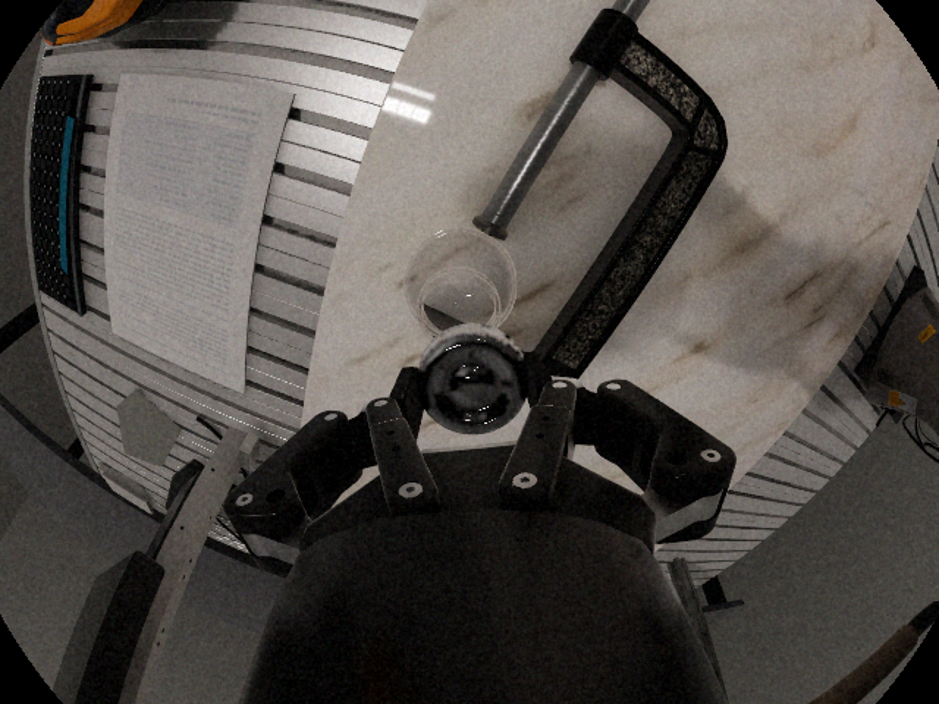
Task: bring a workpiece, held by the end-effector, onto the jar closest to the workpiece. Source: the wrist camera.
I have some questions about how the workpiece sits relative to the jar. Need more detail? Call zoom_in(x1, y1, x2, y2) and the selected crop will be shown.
zoom_in(330, 190, 580, 440)
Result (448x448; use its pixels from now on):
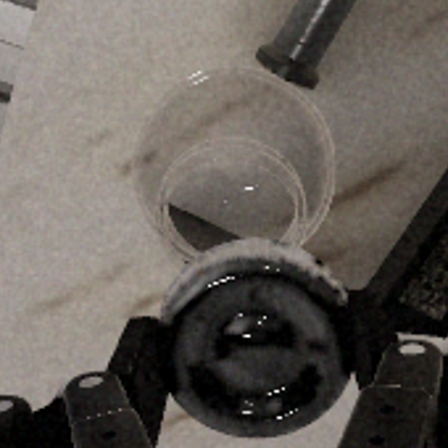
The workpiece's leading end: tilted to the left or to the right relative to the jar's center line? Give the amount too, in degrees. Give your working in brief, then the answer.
Leading end at [256, 332]
10 mm back along its center line: [255, 347]
If it were straight, that would be at [256, 355]
The difference has a component of 0.8 px to the left
At about 3.91 px/mm, that's 0.8 / 3.91 = 0.2 mm
Its rear end leans asin(0.2 / 10) = 1° that way, so its leading end points to the right
Answer: Right, 1 degree
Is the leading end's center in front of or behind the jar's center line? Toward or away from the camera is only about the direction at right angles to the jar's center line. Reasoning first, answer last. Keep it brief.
Leading end at [256, 332], jar at [230, 225]
Gap along the axis ≈ 40.6 mm
Pushed straight on, it lands at [254, 258]
Its miss has a component of 33.0 px away from the viewer
Scale that way ≈ 2.79 px/mm
Offset = 33.0 / 2.79 = 11.8 mm
Answer: Behind
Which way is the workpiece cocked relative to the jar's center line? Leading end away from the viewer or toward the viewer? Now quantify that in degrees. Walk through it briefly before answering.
Leading end at [256, 332]
10 mm back along its center line: [255, 347]
If it were straight, that would be at [256, 355]
The difference has a component of 7.0 px toward the viewer
At about 3.1 px/mm, that's 7.0 / 3.1 = 2.3 mm
Its rear end leans asin(2.3 / 10) = 13° that way, so its leading end points away from the viewer
Answer: Away, 13 degrees
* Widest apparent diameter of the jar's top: 153 px
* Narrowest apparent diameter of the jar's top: 134 px
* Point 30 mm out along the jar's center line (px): [227, 274]
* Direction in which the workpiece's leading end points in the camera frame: [0.01, -0.32, 0.95]
